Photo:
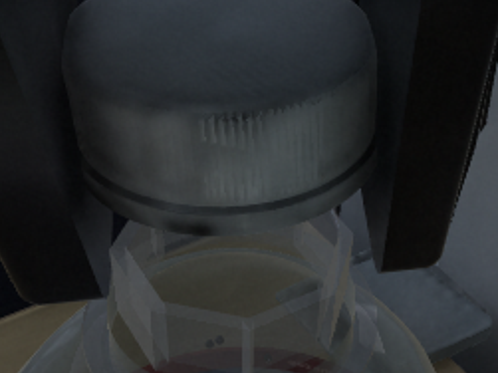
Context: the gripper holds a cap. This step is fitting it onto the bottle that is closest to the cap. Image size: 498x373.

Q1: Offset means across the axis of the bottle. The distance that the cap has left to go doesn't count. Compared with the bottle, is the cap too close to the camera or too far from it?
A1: Too far
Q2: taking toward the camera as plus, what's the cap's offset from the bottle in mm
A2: -5.4 mm
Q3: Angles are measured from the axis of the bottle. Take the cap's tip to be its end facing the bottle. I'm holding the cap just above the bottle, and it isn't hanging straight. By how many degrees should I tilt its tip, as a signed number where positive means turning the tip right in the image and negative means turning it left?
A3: -4°
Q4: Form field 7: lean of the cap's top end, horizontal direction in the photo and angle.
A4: Left, 4°
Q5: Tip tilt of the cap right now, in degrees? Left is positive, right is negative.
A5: -4°
